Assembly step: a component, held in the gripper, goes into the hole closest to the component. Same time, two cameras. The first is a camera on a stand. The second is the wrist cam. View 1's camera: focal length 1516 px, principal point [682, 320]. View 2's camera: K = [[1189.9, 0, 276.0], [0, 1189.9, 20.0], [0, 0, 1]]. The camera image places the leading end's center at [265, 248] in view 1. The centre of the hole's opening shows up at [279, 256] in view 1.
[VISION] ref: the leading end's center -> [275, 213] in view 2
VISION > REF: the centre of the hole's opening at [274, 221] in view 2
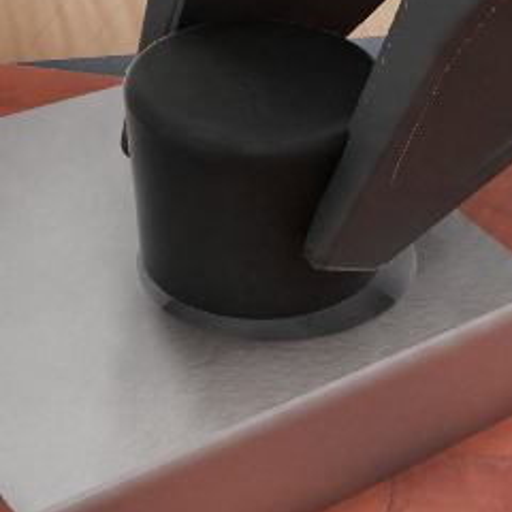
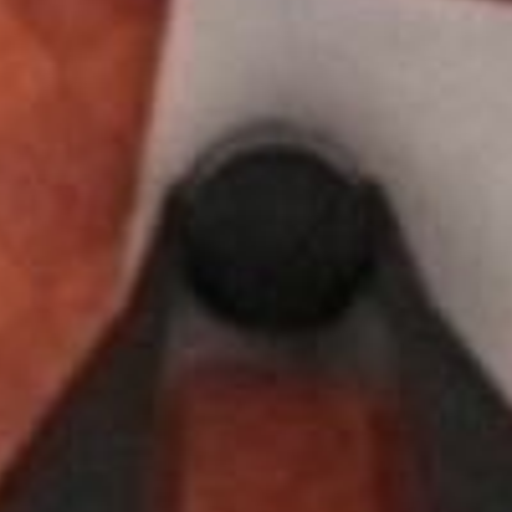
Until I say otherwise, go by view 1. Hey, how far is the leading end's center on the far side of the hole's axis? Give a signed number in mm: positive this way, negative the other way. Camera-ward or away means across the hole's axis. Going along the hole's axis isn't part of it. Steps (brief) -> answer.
Leading end at [265, 248], hole at [279, 256]
Gap along the axis ≈ 2.0 mm
Pushed straight in, it lands at [265, 261]
Its miss has a component of 4.9 px toward the camera
Scale that way ≈ 4.79 px/mm
Offset = 4.9 / 4.79 = 1.0 mm
Answer: -1.0

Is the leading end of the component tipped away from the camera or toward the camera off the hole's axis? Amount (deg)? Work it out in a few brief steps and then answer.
Leading end at [265, 248]
20 mm back along its center line: [260, 106]
If it were straight, that would be at [260, 106]
The difference has a component of 0.2 px toward the camera
At about 4.5 px/mm, that's 0.2 / 4.5 = 0.0 mm
Its back end leans asin(0.0 / 20) = 0° that way
Answer: 0 degrees
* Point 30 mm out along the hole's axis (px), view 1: [273, 38]
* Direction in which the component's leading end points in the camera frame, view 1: [-0.14, 0.78, 0.61]
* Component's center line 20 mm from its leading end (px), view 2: [276, 239]
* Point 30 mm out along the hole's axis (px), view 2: [274, 265]
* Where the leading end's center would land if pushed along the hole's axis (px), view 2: [275, 210]

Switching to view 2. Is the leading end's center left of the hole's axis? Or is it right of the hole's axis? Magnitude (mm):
Right, 0.3 mm
